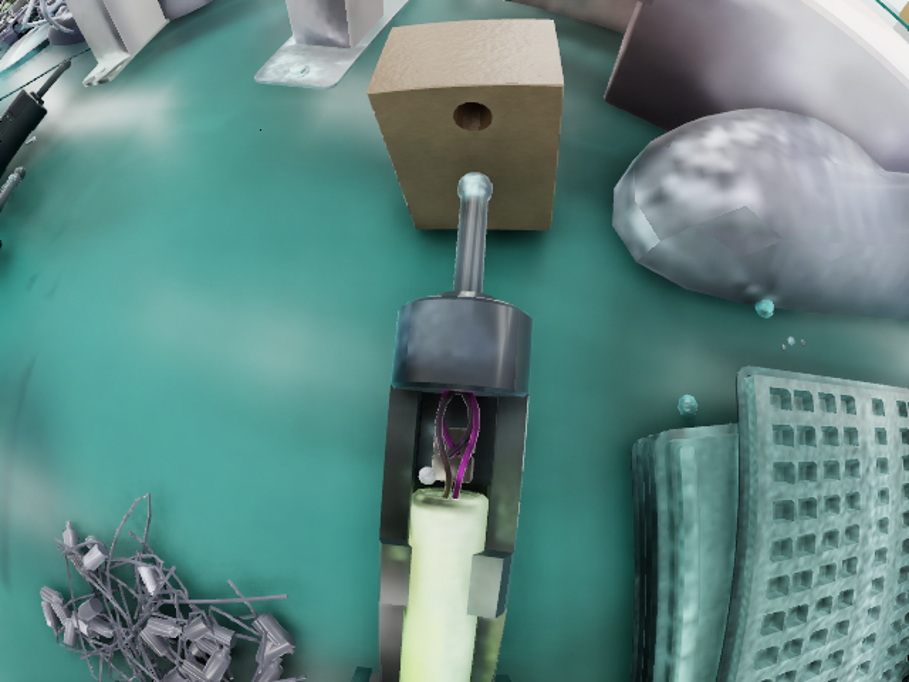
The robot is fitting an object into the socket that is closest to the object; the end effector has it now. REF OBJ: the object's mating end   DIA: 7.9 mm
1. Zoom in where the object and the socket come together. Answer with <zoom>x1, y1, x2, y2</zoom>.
<zoom>380, 60, 610, 290</zoom>
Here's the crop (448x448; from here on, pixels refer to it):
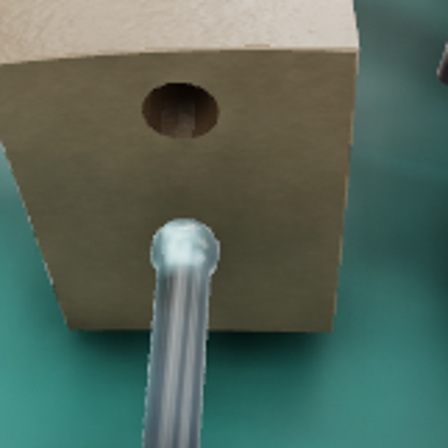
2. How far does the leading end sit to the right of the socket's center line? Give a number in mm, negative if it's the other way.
2
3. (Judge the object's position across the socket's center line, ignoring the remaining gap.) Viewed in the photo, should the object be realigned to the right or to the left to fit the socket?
Left
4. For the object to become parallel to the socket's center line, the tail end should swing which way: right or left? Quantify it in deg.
left, 1°
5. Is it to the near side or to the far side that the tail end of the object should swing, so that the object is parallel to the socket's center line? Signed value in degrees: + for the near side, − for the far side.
9
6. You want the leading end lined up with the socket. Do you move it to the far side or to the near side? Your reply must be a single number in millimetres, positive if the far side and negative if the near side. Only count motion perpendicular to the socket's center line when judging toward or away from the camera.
-4
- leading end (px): (187, 224)
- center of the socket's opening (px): (180, 111)
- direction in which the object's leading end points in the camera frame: [0.08, -0.98, 0.18]
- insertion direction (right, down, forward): [0.09, -0.94, 0.34]
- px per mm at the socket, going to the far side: 6.0
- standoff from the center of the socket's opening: 15 mm
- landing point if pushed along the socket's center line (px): (193, 138)
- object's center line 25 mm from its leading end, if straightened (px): (171, 411)
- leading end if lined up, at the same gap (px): (172, 197)
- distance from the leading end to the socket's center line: 5 mm
